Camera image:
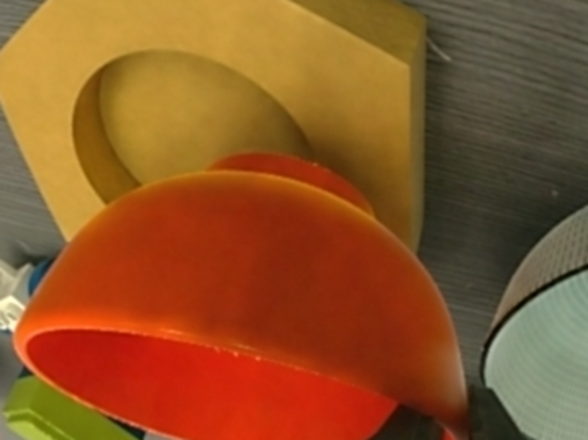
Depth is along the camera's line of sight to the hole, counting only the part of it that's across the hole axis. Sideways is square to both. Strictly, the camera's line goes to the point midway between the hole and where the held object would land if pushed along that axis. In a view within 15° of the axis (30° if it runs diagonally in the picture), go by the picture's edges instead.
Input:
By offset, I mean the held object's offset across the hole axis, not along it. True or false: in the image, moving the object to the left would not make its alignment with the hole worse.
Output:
True
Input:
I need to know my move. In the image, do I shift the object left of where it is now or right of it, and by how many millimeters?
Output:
Left of it, 29.1 mm
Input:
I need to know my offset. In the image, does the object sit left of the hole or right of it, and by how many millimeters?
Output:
Right of it, 29.1 mm
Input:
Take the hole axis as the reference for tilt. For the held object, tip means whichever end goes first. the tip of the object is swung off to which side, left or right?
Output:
left
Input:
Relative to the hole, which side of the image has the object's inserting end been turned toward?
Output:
Left
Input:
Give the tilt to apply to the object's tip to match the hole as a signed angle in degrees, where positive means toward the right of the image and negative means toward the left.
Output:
+7.4°
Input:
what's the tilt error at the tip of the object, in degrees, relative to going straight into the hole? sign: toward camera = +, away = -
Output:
+10.5°
